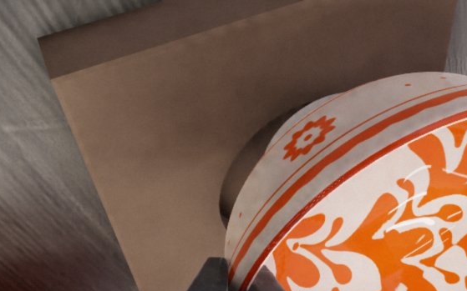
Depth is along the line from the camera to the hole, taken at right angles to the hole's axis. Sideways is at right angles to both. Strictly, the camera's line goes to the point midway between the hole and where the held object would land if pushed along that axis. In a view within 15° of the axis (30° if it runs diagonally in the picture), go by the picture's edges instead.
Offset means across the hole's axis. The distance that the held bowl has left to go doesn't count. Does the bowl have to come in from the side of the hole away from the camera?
No
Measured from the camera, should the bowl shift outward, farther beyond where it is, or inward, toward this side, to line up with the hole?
Outward
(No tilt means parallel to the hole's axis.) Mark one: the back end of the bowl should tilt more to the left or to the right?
right
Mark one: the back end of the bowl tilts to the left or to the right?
left
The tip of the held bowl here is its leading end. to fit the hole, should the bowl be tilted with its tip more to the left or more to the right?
left
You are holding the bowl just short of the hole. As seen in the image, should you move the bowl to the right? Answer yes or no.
No
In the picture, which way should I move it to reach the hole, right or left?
left
